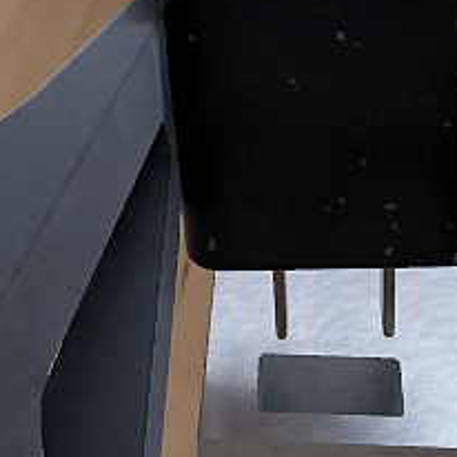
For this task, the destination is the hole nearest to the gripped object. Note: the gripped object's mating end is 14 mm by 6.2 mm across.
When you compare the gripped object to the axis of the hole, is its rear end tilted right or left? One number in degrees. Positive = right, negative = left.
-3
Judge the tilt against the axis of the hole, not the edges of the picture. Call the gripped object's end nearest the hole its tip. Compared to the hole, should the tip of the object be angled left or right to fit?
Left.
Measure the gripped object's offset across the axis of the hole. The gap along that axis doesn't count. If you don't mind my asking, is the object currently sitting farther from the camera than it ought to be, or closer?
closer
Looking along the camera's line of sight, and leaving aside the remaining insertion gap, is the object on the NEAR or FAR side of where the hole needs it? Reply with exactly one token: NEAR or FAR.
NEAR
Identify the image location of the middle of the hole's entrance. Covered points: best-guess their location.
(329, 384)
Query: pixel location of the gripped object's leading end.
(334, 322)
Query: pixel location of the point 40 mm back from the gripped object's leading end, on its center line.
(329, 28)
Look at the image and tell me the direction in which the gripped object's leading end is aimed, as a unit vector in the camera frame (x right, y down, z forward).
[0.05, 0.85, 0.53]
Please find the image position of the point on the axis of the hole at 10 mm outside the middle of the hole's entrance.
(333, 323)
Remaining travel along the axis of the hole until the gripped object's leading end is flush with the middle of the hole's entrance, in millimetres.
10.7 mm
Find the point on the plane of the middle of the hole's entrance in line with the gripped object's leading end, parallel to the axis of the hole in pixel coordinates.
(330, 387)
